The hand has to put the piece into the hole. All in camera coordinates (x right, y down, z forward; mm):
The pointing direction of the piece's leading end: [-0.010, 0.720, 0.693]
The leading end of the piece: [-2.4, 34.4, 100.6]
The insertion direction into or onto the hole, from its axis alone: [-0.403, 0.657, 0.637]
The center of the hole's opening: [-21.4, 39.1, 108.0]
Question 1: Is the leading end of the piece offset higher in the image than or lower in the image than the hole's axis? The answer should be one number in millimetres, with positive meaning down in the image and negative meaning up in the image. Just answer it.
2.1

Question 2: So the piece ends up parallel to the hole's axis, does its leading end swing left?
Yes

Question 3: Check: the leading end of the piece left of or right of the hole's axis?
Right
